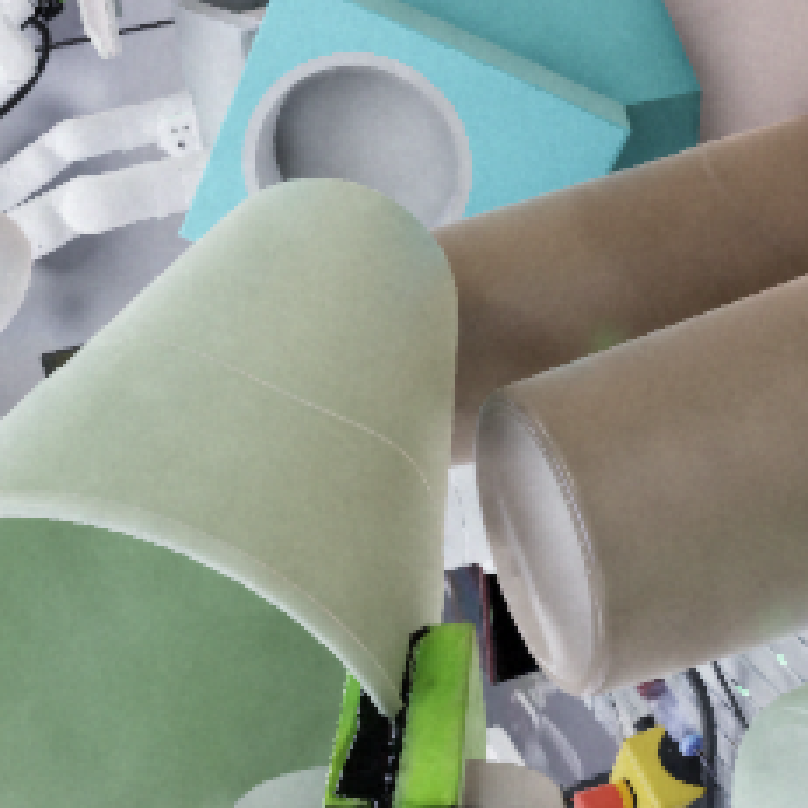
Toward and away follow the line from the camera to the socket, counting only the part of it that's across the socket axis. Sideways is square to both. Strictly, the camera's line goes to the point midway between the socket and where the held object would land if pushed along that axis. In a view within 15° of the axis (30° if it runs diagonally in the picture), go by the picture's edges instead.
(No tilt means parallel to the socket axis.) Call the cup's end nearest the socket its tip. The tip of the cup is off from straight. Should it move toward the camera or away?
away
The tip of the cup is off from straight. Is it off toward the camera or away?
toward
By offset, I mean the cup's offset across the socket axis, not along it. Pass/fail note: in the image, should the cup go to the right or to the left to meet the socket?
To the left
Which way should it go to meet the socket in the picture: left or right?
Left
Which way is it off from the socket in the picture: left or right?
Right
